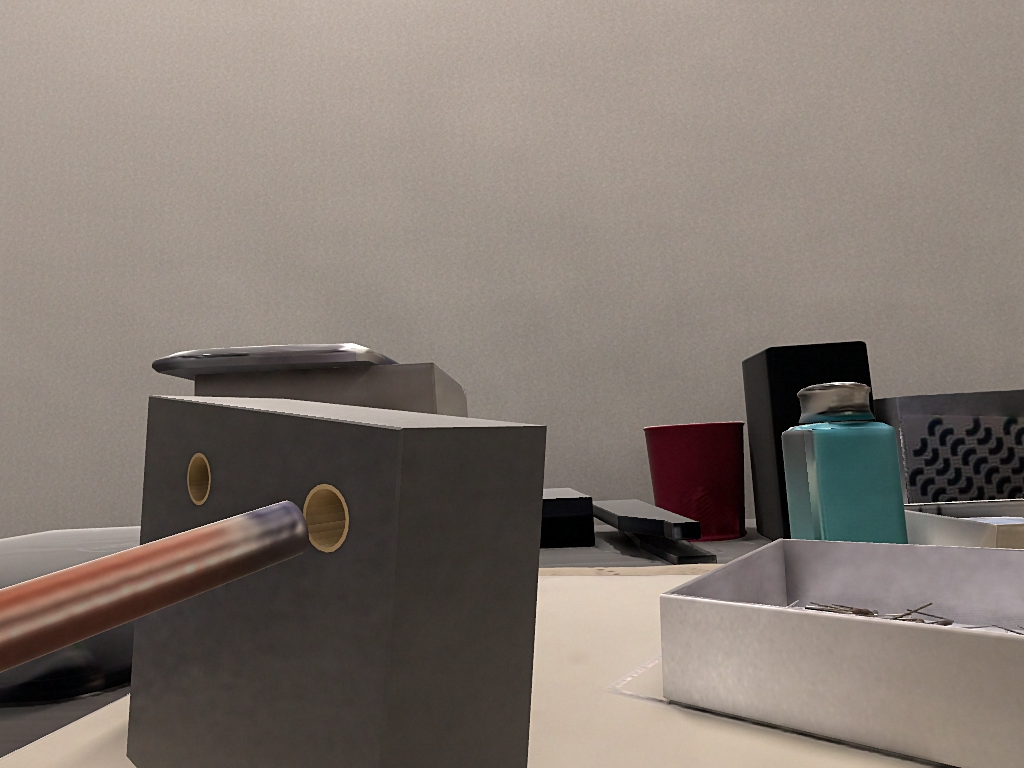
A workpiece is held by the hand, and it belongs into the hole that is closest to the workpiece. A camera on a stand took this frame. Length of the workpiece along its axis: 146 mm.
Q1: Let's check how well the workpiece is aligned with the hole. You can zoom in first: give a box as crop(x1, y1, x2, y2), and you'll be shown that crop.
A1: crop(0, 348, 420, 768)
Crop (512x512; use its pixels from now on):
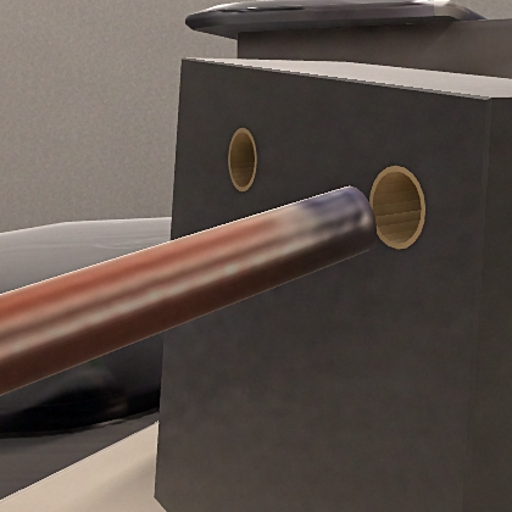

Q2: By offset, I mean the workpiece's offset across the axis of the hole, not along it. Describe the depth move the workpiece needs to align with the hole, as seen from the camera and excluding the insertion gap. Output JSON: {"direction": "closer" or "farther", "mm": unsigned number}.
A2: {"direction": "farther", "mm": 3.2}

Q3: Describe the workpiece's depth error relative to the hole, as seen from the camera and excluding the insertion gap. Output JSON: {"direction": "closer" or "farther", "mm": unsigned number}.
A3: {"direction": "closer", "mm": 3.2}

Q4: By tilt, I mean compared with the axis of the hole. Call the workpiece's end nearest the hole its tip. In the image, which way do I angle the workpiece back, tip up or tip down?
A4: Tip down

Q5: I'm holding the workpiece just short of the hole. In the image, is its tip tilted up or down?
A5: Up
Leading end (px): [356, 218]
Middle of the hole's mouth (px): [396, 207]
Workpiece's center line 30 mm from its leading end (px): [80, 316]
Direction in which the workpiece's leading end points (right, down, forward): [0.62, -0.14, 0.77]
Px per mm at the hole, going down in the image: 7.3
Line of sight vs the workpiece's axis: 62°
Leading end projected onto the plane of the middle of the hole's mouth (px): [410, 210]
